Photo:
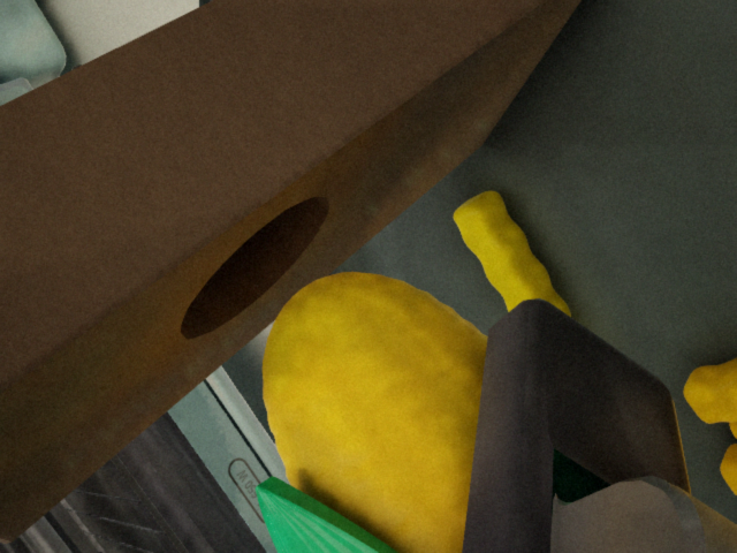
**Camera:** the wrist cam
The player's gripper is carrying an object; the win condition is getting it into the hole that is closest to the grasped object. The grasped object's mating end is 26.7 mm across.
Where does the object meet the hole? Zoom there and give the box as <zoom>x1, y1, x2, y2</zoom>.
<zoom>100, 93, 560, 553</zoom>
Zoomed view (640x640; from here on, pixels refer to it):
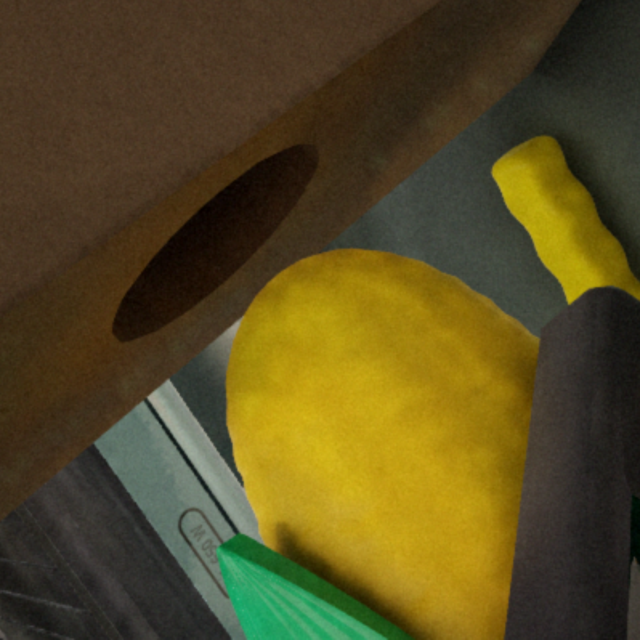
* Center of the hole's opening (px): (221, 244)
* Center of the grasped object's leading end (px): (284, 277)
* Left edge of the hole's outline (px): (119, 342)
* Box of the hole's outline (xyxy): [111, 143, 318, 340]
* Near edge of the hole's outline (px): (190, 216)
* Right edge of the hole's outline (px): (319, 149)
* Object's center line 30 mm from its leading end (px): (464, 523)
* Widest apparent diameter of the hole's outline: 276 px
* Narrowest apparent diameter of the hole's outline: 70 px
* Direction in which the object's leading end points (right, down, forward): [-0.59, -0.75, 0.30]
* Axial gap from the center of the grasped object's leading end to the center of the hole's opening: 6 mm
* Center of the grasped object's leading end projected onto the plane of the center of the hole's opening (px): (241, 234)
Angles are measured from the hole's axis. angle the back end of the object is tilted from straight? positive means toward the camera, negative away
+9.8°
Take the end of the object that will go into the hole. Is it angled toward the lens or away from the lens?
Away from the lens
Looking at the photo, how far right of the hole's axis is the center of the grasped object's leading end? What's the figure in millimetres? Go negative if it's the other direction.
+2
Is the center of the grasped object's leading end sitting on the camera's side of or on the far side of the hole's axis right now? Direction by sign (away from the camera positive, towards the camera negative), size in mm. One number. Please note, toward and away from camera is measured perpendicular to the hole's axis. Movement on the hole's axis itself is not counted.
+3
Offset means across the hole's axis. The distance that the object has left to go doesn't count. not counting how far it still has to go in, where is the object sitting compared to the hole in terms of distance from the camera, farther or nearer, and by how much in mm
farther, 3 mm
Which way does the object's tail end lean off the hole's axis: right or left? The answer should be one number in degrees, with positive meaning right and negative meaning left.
-8.1
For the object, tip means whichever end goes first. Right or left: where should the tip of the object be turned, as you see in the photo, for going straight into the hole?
left
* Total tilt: 12.7 degrees
